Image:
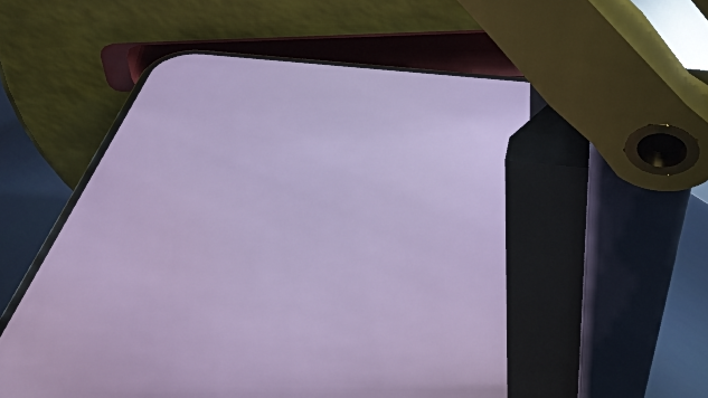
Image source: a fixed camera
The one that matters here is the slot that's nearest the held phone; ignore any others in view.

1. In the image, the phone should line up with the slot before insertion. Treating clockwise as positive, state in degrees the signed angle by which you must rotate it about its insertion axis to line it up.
-3°
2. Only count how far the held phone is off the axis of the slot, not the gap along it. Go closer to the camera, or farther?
Farther.
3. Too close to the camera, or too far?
Too close.
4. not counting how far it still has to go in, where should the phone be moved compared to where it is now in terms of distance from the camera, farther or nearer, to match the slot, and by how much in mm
farther, 1.7 mm
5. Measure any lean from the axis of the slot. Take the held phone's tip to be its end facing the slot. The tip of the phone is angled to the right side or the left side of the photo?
It is angled to the right side.
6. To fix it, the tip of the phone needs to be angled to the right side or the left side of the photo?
It needs to be angled to the left side.
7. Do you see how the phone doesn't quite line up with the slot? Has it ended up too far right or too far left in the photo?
It's ended up too far right.
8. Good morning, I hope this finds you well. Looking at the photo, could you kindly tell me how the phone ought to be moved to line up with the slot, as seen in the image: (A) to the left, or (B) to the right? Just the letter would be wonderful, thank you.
A
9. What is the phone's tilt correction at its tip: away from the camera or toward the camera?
The tip needs 4° toward the camera.
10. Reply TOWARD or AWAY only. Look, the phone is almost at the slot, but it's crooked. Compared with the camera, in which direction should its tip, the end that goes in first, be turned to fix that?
TOWARD
